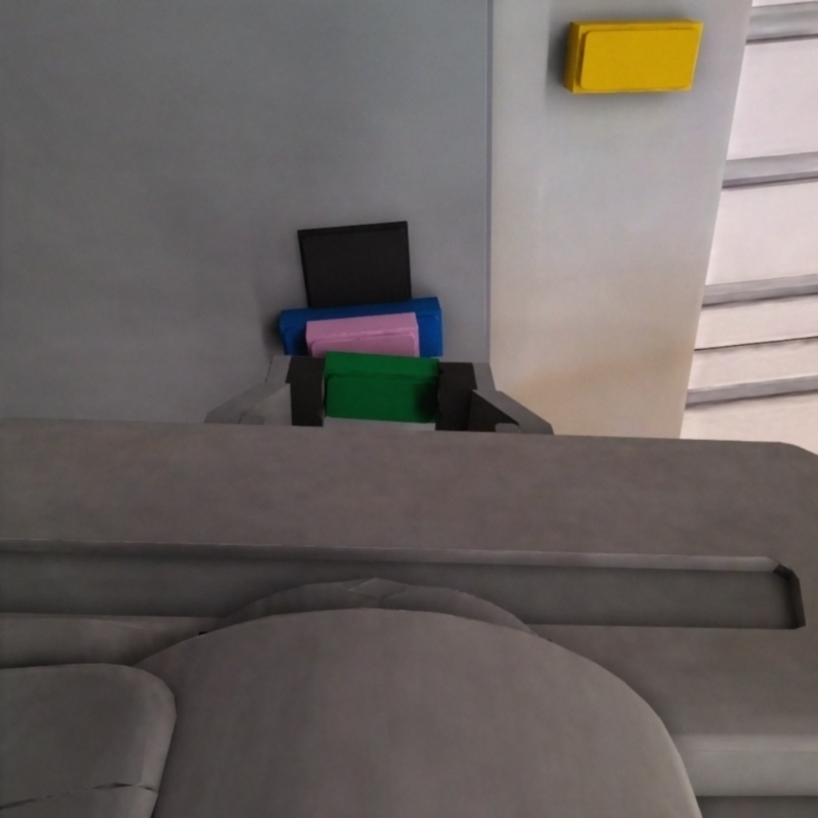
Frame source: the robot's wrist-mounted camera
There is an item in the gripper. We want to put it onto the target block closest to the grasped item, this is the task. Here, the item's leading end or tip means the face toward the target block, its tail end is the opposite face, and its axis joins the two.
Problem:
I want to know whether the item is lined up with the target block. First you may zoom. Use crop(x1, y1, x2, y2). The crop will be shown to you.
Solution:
crop(260, 240, 520, 500)
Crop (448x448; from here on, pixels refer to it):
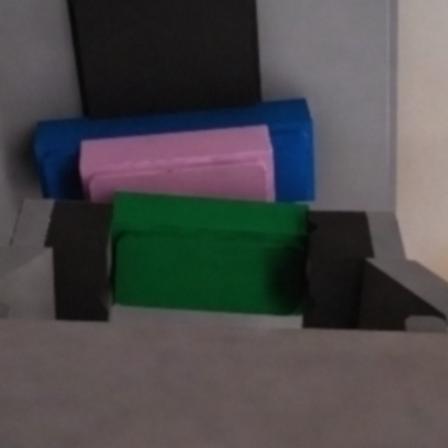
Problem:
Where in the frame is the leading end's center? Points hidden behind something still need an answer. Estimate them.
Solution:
(209, 238)
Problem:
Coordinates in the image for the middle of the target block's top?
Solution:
(180, 206)
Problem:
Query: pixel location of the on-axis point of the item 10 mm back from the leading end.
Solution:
(208, 272)
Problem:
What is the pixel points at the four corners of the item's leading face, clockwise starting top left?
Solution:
(114, 190), (310, 204), (299, 283), (112, 271)
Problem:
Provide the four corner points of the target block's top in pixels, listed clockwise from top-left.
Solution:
(86, 177), (267, 161), (271, 234), (96, 250)
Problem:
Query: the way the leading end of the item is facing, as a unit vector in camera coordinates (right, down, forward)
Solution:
[-0.01, -0.58, 0.82]
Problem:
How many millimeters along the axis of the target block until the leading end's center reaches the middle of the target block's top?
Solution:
4.3 mm
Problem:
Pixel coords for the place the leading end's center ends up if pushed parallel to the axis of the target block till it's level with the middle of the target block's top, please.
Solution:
(207, 225)
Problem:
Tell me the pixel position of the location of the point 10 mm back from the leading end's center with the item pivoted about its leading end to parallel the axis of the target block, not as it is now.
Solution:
(213, 270)
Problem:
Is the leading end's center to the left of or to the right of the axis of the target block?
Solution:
right
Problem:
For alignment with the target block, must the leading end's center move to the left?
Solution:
yes
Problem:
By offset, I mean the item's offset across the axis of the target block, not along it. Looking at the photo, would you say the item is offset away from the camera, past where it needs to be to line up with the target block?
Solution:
Yes
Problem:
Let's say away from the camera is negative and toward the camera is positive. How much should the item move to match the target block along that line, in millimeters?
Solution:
+4.2 mm
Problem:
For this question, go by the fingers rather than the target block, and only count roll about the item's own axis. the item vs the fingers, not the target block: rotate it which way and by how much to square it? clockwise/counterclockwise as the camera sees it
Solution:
counterclockwise, 2°
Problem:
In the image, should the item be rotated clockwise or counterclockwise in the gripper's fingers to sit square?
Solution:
counterclockwise
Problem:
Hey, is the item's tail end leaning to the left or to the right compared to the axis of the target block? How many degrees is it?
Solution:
left, 5°
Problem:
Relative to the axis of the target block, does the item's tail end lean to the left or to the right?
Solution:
left
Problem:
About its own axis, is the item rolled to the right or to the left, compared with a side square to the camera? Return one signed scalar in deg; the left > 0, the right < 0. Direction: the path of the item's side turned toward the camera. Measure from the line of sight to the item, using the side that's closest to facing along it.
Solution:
-2
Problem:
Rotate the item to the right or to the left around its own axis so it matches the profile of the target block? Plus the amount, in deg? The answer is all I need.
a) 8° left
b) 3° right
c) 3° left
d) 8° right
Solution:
a
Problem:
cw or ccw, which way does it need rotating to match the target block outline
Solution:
ccw
